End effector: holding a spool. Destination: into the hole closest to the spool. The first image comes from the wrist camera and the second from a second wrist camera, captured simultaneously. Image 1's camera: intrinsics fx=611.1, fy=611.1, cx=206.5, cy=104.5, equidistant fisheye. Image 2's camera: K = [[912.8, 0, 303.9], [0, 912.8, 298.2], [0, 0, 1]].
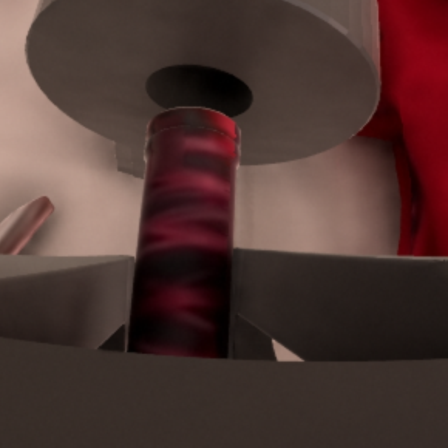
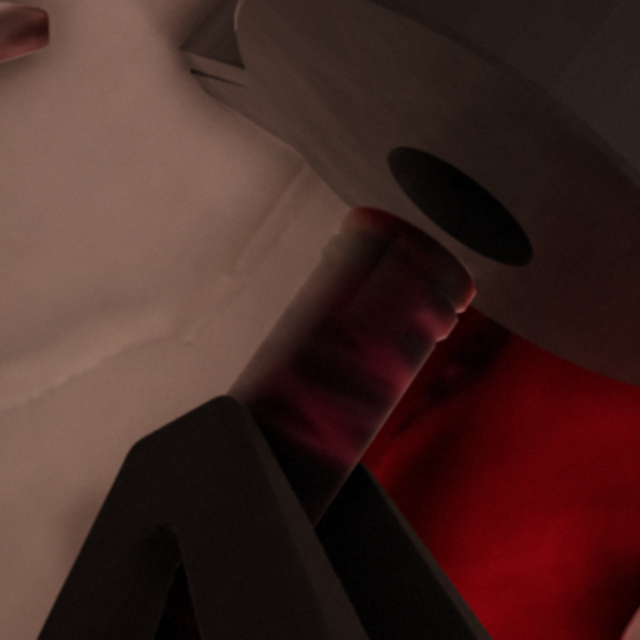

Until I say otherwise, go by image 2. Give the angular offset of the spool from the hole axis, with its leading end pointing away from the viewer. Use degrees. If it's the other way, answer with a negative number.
-1

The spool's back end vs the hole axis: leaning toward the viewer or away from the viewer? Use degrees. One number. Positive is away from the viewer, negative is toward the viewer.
1

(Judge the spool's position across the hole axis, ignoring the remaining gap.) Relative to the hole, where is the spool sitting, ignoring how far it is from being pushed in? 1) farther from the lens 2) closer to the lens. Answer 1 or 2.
1

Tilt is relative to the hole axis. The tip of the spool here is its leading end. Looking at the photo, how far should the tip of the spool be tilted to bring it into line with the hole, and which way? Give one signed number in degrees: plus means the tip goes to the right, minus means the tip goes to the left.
5°

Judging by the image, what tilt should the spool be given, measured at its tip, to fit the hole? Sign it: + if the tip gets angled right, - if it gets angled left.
5°
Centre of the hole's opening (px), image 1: (198, 94)
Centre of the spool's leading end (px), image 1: (194, 127)
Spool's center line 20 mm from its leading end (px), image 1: (186, 228)
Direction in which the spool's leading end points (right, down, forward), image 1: [0.06, -0.86, 0.51]
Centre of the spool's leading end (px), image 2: (415, 246)
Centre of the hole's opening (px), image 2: (458, 208)
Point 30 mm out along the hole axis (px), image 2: (295, 409)
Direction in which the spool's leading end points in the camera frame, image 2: [0.57, -0.81, 0.14]
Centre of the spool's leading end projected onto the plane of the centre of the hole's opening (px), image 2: (448, 205)
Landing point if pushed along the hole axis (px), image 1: (198, 98)

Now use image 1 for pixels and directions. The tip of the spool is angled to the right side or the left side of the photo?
It is angled to the left side.

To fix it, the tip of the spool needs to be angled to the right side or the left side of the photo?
It needs to be angled to the right side.
